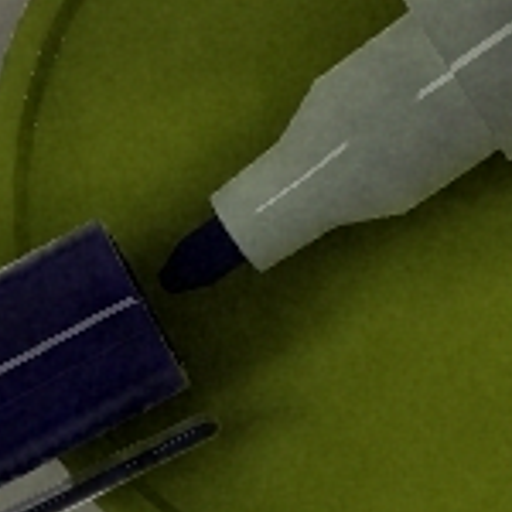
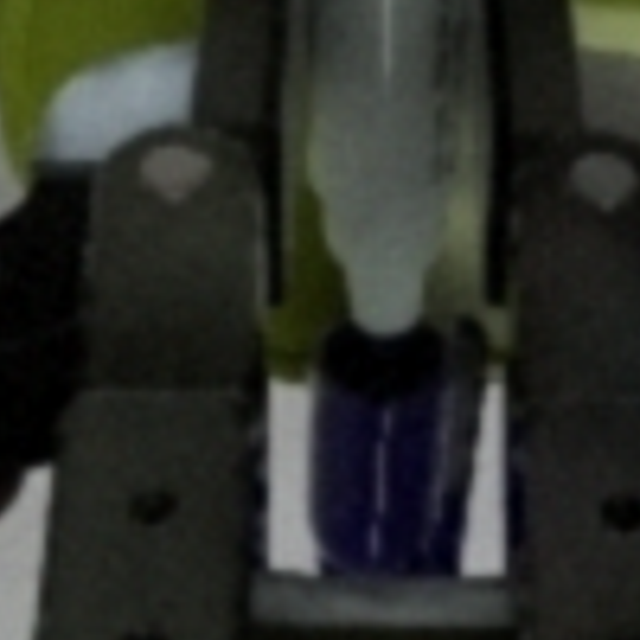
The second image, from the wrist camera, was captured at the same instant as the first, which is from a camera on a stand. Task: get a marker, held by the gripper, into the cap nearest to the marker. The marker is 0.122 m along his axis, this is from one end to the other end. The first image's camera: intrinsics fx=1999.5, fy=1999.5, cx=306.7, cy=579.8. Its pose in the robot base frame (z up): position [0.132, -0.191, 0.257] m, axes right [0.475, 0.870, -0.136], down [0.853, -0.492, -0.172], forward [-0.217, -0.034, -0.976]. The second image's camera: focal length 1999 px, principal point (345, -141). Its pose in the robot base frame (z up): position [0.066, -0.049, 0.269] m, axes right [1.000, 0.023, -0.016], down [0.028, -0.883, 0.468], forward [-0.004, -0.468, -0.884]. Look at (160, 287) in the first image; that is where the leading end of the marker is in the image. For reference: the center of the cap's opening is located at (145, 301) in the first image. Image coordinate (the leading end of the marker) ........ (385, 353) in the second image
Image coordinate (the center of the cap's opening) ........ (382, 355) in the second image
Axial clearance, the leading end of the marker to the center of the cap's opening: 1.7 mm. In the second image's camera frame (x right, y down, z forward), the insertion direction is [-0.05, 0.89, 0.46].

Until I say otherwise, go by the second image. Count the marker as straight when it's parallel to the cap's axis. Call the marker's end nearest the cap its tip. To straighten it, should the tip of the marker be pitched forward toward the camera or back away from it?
The tip should be pitched forward toward the camera.
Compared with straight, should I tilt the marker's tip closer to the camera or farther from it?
Closer to the camera.
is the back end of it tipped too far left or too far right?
left
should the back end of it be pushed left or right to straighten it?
right
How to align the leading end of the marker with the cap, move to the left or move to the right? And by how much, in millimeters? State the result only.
0.3 mm left
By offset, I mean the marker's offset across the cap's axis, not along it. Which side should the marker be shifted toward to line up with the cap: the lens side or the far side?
the far side
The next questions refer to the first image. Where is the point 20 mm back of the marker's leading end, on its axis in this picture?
(365, 143)
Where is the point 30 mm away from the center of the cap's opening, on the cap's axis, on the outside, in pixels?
(471, 125)
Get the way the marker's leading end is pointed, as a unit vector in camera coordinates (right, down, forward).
[-0.82, 0.54, 0.19]
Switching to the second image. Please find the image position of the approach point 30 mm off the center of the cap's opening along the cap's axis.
(399, 126)
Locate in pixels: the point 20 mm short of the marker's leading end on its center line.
(386, 226)
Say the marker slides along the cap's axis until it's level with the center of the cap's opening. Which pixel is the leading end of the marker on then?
(384, 365)
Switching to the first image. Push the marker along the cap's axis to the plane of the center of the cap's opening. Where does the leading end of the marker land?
(142, 297)
